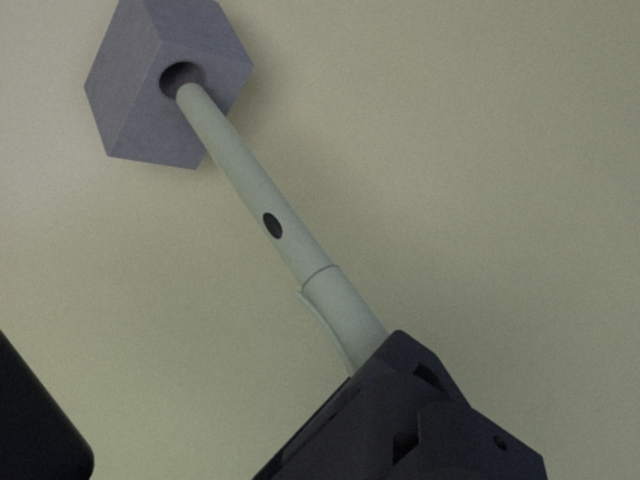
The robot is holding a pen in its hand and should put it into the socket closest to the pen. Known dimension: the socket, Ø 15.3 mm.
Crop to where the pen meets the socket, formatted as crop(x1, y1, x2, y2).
crop(120, 30, 260, 170)
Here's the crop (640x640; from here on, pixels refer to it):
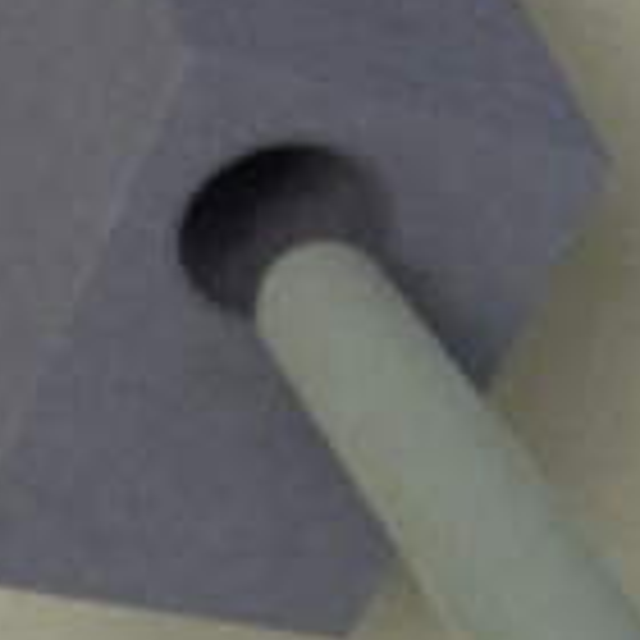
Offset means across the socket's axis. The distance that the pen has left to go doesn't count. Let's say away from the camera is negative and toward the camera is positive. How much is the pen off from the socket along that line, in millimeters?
-3 mm
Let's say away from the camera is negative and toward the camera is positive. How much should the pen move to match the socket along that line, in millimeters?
+3 mm
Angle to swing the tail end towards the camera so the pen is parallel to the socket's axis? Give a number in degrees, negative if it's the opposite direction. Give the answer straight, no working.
8
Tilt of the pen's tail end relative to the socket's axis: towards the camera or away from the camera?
away
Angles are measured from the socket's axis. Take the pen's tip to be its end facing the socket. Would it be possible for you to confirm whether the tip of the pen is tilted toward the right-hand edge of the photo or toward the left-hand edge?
It is tilted toward the left-hand edge.
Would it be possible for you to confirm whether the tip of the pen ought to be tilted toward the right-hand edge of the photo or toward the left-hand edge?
It ought to be tilted toward the right-hand edge.
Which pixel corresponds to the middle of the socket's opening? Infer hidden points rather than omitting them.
(281,231)
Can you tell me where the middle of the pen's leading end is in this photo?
(305,281)
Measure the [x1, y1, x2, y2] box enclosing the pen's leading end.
[247, 230, 362, 330]
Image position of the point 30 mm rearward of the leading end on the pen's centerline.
(499,556)
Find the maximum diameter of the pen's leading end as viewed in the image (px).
127 px
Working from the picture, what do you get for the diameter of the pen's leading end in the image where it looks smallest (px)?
85 px
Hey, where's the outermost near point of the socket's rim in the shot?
(244,154)
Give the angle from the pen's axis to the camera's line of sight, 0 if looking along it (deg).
50°
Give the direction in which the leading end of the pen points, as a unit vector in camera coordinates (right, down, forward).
[-0.53, -0.73, 0.43]
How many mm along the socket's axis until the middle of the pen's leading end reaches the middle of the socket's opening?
3 mm
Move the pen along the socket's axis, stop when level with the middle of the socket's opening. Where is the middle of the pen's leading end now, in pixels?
(294,257)
